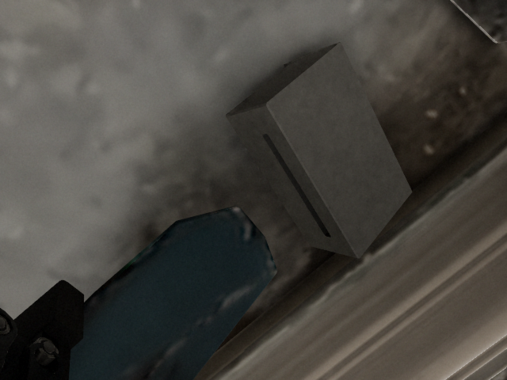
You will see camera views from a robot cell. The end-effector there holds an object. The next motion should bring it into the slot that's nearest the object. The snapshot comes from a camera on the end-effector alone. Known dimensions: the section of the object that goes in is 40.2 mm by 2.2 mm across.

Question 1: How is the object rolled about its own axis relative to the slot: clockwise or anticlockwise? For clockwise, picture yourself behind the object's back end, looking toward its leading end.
Clockwise
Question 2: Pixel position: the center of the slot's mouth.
[298, 188]
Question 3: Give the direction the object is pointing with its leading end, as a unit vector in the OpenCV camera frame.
[0.69, -0.66, 0.30]
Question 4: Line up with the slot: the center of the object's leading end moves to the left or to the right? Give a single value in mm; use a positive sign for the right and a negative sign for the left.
+1
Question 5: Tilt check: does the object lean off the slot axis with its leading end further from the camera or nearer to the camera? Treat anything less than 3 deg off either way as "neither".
Nearer
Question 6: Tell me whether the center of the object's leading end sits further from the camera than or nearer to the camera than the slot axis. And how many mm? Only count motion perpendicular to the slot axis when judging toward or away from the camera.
Further, 6 mm
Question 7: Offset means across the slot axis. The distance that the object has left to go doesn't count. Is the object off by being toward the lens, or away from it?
Away from the lens, 6 mm.
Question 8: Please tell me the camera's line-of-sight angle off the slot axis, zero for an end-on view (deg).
62 deg
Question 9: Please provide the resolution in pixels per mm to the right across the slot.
3.2
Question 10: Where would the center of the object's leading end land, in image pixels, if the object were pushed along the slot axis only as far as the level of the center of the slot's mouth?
[290, 193]
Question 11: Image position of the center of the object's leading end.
[257, 227]
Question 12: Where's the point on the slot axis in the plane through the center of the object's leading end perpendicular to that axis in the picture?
[264, 223]
